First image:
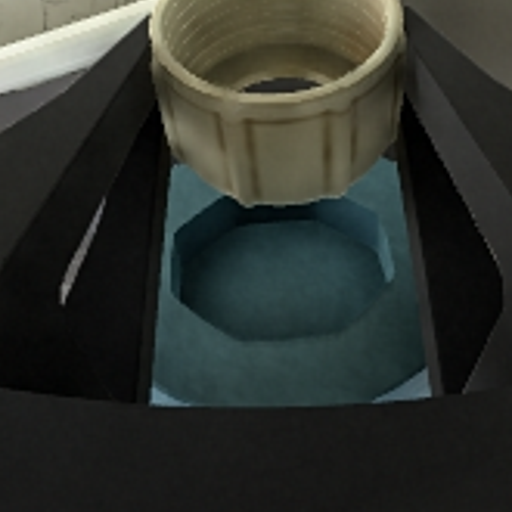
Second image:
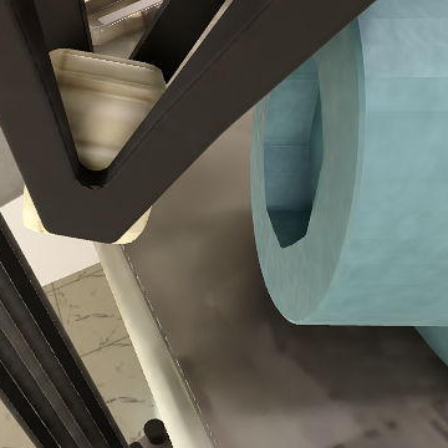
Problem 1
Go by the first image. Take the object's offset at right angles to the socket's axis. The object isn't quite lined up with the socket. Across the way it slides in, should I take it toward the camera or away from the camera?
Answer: toward

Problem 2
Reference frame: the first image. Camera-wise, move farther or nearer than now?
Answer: Nearer

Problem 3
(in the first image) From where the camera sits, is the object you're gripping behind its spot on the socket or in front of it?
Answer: Behind

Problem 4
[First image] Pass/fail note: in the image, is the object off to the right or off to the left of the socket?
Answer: Off to the right

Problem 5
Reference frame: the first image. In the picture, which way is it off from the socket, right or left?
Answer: right

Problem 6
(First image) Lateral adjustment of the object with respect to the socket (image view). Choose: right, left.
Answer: Left

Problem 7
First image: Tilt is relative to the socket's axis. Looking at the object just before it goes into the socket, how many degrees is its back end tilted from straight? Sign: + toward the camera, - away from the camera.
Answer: +11°

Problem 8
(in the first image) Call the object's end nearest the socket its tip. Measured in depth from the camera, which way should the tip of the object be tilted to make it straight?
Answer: Toward the camera

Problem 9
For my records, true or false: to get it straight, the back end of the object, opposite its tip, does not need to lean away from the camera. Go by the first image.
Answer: False
